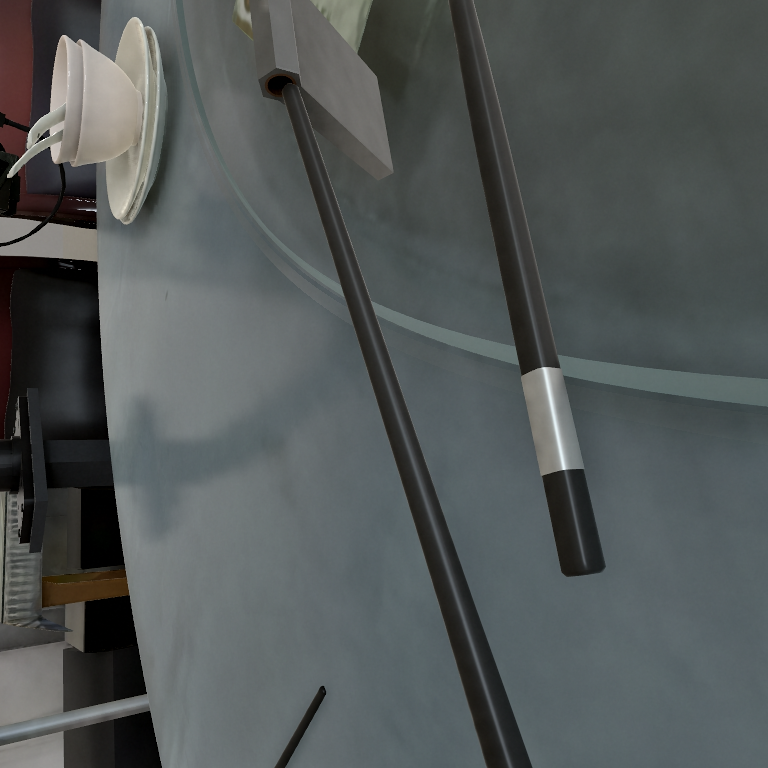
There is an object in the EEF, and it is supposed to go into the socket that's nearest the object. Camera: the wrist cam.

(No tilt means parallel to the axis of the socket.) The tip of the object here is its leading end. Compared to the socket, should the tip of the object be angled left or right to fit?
Right.

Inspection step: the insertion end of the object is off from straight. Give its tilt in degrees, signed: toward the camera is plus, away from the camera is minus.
-2°

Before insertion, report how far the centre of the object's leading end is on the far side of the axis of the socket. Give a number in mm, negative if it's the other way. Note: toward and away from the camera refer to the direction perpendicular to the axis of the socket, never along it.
0

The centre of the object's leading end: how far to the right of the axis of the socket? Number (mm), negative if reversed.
+2

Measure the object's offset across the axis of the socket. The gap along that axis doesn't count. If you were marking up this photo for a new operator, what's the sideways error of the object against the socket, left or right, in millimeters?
Right, 2 mm
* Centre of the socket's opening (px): (280, 85)
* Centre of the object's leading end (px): (289, 87)
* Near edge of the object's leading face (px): (288, 81)
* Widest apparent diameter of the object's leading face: 17 px
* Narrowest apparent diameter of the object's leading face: 13 px
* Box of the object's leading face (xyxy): [280, 80, 297, 94]
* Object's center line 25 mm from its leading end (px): (315, 168)
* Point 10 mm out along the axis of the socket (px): (284, 118)
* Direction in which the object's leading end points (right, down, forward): [-0.29, -0.91, 0.30]
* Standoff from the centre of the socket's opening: 1 mm
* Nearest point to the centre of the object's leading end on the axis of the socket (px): (281, 89)
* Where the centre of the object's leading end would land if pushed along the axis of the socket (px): (288, 84)
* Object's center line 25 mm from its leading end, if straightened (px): (300, 172)
